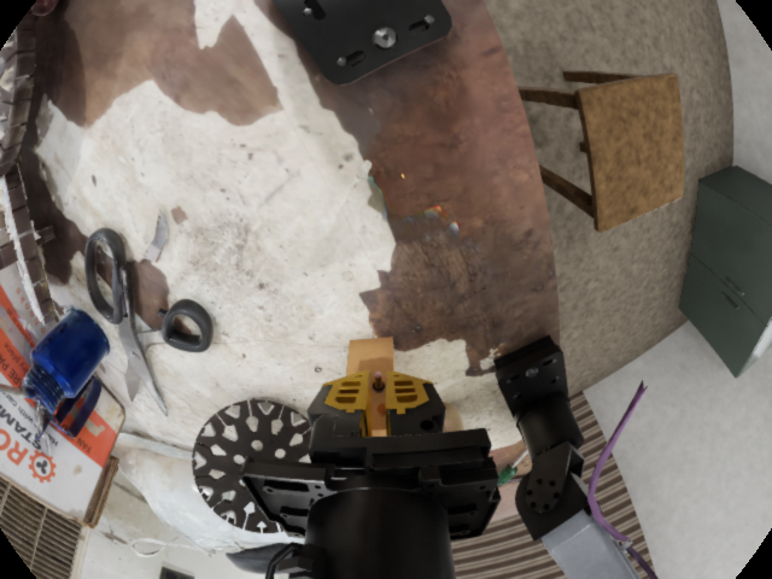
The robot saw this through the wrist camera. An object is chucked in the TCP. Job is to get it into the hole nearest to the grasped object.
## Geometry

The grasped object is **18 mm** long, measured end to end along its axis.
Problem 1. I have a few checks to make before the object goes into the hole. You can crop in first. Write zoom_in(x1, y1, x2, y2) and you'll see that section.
zoom_in(320, 330, 450, 460)
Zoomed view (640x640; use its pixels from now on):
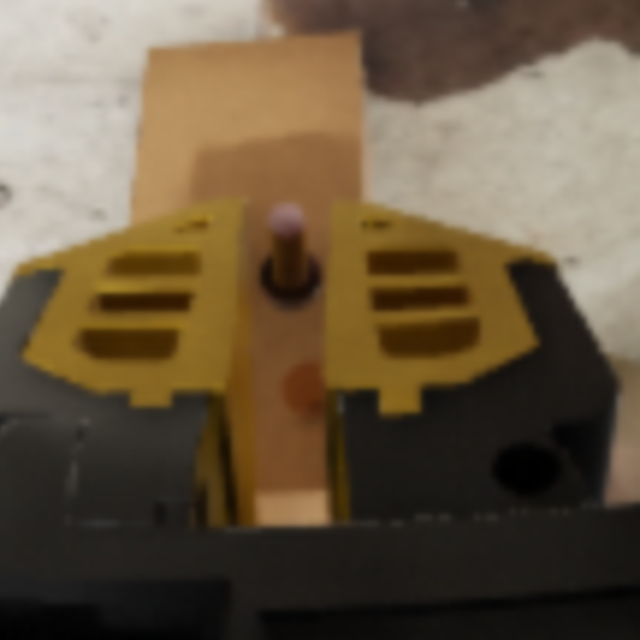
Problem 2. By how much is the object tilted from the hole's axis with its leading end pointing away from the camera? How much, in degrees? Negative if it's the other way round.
11
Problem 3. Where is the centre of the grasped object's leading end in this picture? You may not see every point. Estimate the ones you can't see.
(291, 284)
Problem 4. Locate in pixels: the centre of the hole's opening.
(313, 388)
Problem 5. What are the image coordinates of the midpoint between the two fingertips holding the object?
(290, 244)
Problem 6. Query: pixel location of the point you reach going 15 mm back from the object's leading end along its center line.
(286, 232)
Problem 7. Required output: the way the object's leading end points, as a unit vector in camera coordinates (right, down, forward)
[0.02, 0.69, 0.72]
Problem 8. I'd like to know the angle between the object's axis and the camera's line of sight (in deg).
26°
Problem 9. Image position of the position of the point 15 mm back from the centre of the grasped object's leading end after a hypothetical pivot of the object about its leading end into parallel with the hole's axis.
(277, 215)
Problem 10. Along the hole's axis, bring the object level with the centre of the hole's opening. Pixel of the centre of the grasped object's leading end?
(309, 373)
